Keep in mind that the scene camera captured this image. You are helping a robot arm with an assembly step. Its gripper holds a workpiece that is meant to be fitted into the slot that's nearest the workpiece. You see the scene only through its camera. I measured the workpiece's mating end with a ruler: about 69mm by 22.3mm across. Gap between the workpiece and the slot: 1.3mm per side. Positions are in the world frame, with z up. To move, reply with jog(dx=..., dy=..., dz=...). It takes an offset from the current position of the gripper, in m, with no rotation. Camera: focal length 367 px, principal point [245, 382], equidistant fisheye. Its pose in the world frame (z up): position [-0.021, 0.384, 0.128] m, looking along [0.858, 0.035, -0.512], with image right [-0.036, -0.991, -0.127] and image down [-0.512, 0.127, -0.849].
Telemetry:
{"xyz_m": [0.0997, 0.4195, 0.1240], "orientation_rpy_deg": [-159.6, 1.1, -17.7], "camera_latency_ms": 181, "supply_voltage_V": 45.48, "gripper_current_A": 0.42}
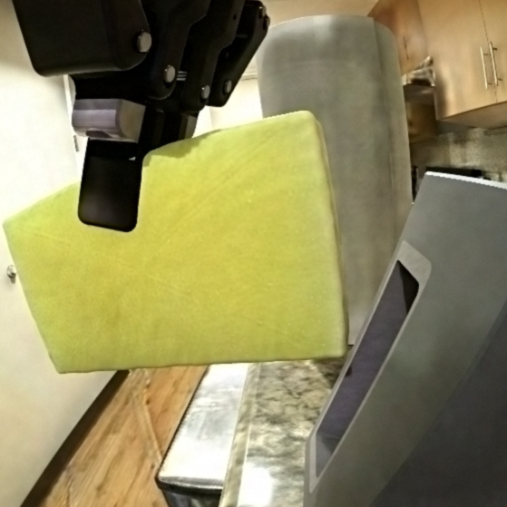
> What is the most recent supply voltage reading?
45.48 V
